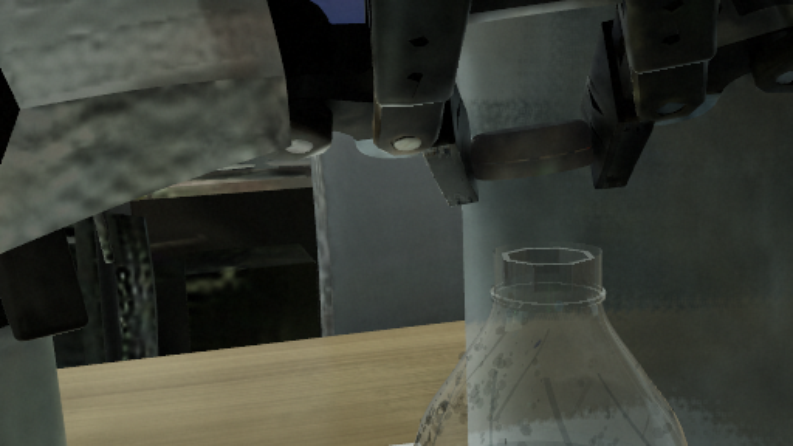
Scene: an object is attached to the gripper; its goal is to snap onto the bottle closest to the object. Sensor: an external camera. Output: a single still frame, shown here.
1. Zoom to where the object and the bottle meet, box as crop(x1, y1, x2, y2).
crop(400, 120, 630, 350)
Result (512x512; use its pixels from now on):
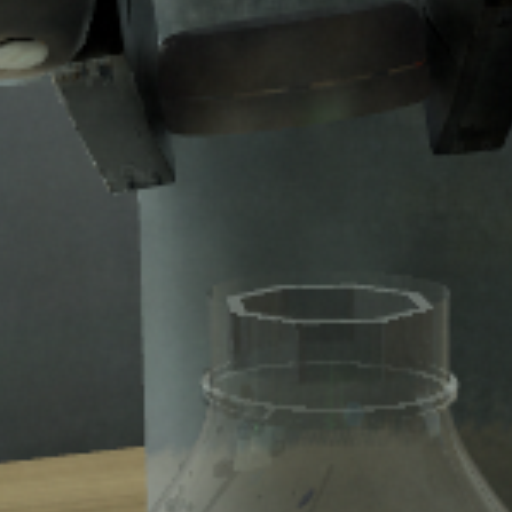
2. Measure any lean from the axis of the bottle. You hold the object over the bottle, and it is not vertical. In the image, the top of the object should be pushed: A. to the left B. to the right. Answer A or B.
B
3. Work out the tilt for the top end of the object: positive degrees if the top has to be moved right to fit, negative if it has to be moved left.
+7°
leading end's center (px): (296, 113)
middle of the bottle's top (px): (327, 302)
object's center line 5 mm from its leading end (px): (290, 64)
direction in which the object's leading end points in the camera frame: [0.15, 0.98, 0.14]
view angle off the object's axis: 85°
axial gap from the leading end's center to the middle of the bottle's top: 19.1 mm
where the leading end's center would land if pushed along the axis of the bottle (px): (299, 301)
